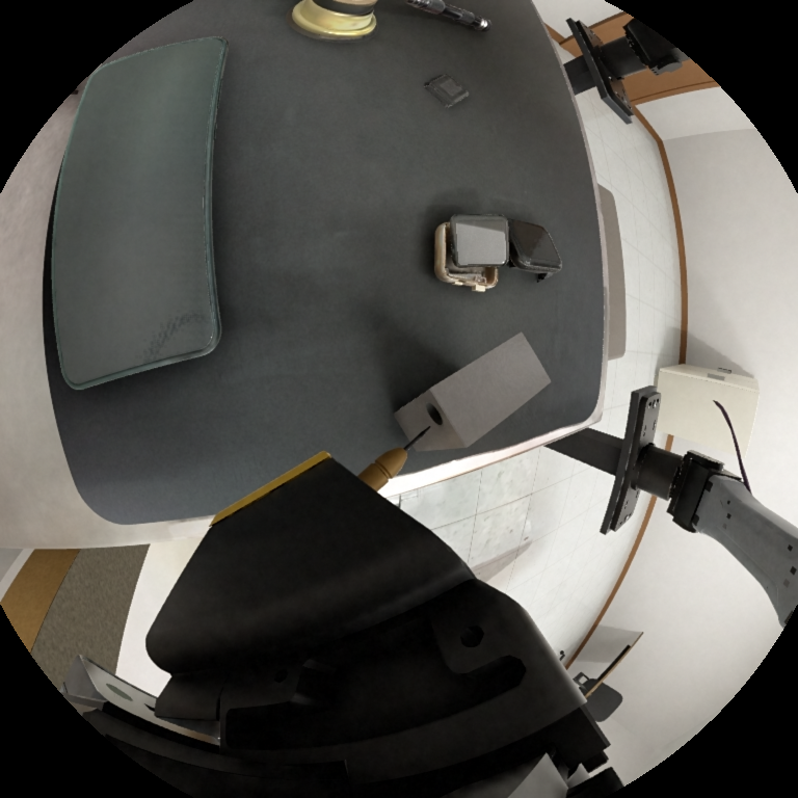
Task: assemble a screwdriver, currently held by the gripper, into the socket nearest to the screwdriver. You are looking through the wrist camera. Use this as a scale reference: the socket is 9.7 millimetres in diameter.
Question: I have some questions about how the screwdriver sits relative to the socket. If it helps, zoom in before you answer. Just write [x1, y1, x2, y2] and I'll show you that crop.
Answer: [360, 390, 470, 500]
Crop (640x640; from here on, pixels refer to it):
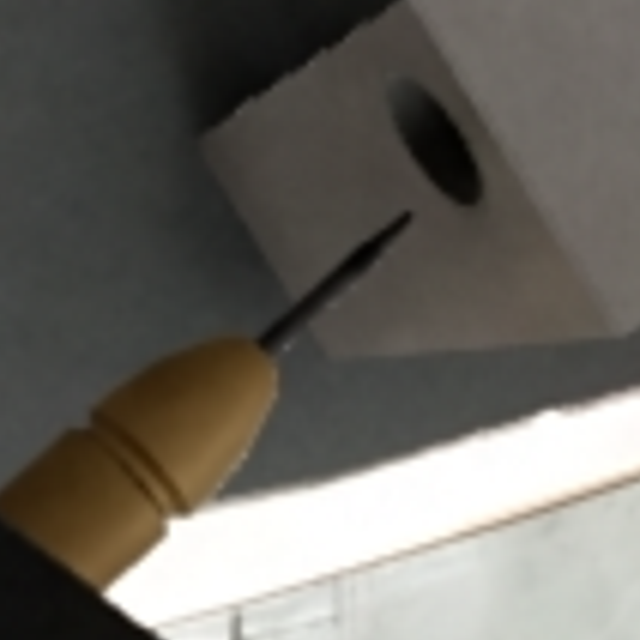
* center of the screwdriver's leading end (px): (411, 213)
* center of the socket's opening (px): (433, 141)
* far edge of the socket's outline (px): (411, 156)
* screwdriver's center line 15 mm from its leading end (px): (242, 369)
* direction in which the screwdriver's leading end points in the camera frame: [0.71, -0.59, 0.38]
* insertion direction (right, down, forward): [0.82, -0.49, 0.28]
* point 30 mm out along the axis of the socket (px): (25, 401)
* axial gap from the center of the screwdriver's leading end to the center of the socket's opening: 3.1 mm
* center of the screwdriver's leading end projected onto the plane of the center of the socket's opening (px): (450, 188)
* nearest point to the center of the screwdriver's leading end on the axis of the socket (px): (393, 167)
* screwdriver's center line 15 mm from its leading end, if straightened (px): (214, 341)
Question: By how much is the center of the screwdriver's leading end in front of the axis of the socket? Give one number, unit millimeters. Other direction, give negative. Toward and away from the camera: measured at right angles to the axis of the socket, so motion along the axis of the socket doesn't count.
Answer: -2.1
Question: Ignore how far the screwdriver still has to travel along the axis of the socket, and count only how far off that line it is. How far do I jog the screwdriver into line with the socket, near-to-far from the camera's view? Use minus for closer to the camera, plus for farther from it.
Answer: -2.1 mm
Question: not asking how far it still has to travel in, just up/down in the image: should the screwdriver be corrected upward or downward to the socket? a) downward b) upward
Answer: b
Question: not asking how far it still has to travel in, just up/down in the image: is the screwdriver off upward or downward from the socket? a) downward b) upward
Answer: a
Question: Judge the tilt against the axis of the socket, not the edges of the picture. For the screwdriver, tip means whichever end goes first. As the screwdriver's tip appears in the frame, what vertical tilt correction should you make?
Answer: Tip tilted down
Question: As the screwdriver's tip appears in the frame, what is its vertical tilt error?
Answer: Tip tilted up
